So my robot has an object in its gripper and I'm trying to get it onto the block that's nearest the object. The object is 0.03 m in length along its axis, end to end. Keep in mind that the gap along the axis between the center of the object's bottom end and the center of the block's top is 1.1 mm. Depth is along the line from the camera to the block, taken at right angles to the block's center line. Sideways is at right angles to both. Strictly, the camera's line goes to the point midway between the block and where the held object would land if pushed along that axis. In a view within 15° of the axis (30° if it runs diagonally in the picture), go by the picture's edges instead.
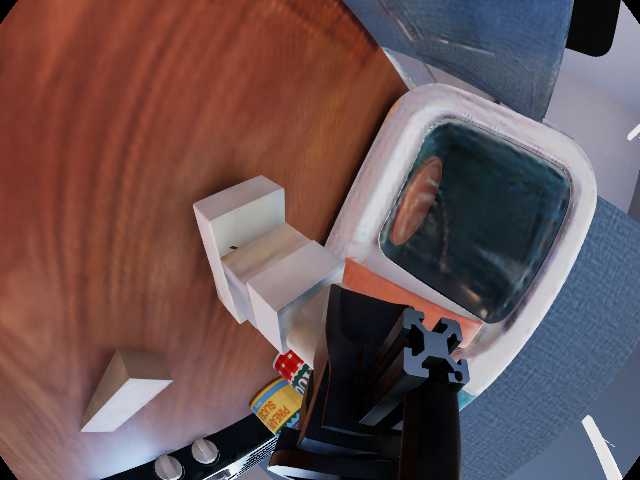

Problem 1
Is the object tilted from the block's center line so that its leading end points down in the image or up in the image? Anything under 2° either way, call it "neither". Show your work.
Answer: Leading end at [317, 316]
10 mm back along its center line: [338, 333]
If it were straight, that would be at [337, 334]
The difference has a component of 0.5 px up in the image
At about 2.93 px/mm, that's 0.5 / 2.93 = 0.2 mm
Its rear end leans asin(0.2 / 10) = 1° that way, so its leading end points down in the image
Answer: neither
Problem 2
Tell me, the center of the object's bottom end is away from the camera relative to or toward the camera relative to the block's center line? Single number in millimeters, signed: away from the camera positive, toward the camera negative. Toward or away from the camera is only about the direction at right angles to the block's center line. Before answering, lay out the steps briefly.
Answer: Leading end at [317, 316], block at [312, 312]
Gap along the axis ≈ 1.1 mm
Pushed straight on, it lands at [314, 314]
Its miss has a component of 2.5 px away from the camera
Scale that way ≈ 1.02 px/mm
Offset = 2.5 / 1.02 = 2.5 mm
Answer: 2.5
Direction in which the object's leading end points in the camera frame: [-0.72, -0.49, 0.49]
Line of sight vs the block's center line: 69°
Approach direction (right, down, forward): [-0.71, -0.50, 0.50]
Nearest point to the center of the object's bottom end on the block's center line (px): [315, 314]
